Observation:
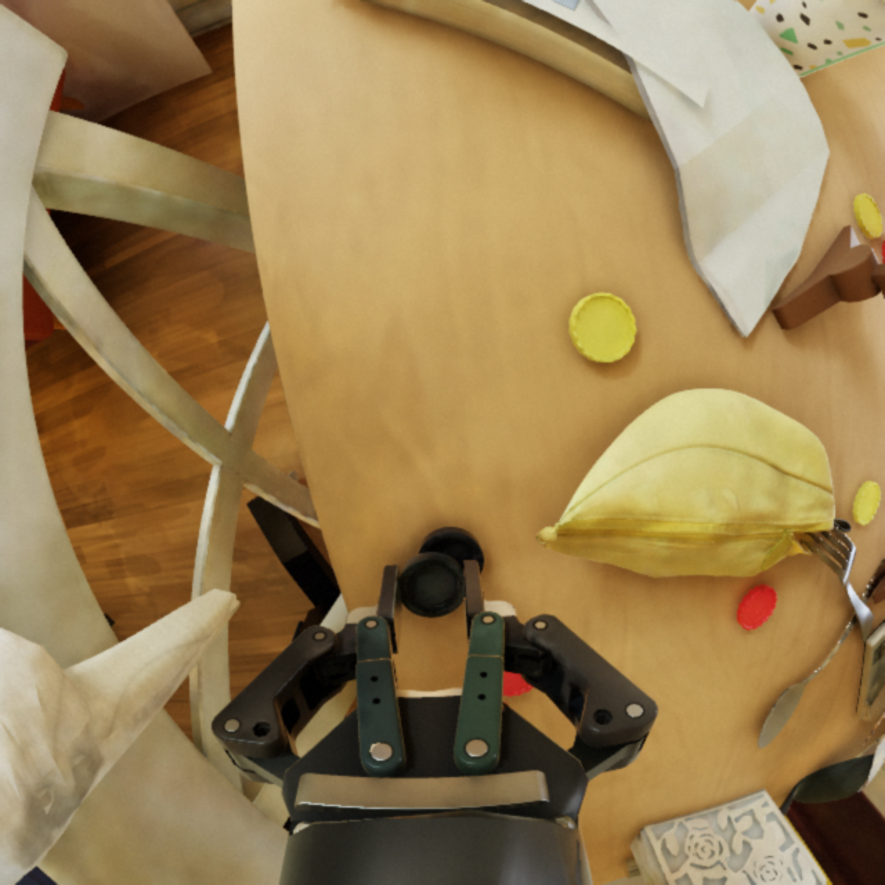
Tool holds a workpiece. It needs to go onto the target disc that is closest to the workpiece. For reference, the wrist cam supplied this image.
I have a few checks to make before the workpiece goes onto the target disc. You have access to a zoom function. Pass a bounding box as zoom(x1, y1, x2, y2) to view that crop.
zoom(320, 500, 530, 710)
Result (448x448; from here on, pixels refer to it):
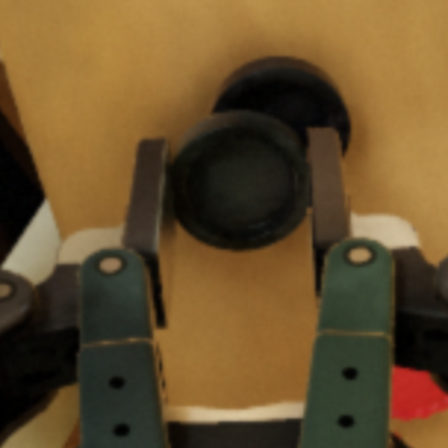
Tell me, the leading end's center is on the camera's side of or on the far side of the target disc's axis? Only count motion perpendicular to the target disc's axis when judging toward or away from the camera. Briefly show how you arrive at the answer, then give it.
Leading end at (239, 174), target disc at (279, 134)
Gap along the axis ≈ 3.1 mm
Pushed straight on, it lands at (239, 167)
Its miss has a component of 30.5 px away from the camera
Scale that way ≈ 4.01 px/mm
Offset = 30.5 / 4.01 = 7.6 mm
=> far side
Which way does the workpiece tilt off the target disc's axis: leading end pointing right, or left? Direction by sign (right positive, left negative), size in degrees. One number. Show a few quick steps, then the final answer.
Leading end at (239, 174)
10 mm back along its center line: (241, 196)
If it were straight, that would be at (240, 197)
The difference has a component of 0.7 px right
At about 4.78 px/mm, that's 0.7 / 4.78 = 0.1 mm
Its back end leans asin(0.1 / 10) = 1° that way, so its leading end points left
=> -1
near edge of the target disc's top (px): (275, 67)
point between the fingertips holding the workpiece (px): (240, 171)
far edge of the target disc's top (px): (283, 196)
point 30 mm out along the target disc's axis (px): (287, 203)
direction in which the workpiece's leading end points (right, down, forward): [-0.05, -0.19, 0.98]
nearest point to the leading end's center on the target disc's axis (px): (280, 140)
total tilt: 1 degree
